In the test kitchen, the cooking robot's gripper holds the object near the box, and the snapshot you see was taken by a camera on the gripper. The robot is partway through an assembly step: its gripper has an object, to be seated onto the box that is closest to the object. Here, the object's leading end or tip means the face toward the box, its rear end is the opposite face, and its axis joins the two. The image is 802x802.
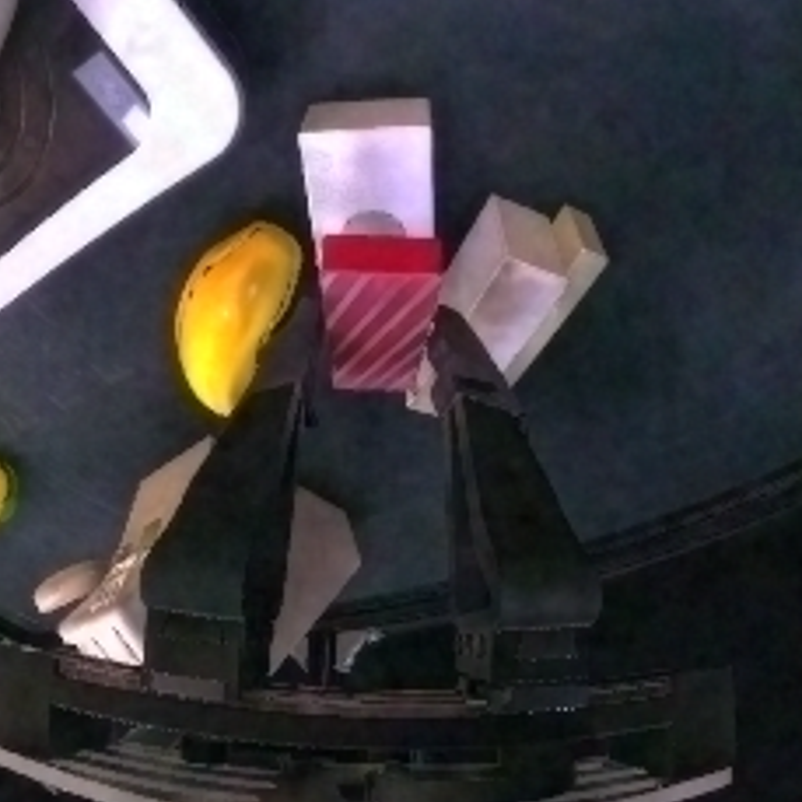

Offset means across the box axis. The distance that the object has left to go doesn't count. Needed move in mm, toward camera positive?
2.5 mm

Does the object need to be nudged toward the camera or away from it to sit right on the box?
Toward it

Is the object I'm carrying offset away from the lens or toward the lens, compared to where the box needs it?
It's offset away from the lens.

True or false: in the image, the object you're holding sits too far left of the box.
False

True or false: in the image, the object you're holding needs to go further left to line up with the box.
True

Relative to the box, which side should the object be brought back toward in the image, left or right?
Left

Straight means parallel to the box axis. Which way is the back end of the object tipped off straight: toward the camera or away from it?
The back end is tipped away from the camera.

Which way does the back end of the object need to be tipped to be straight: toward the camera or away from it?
The back end needs to be tipped toward the camera.
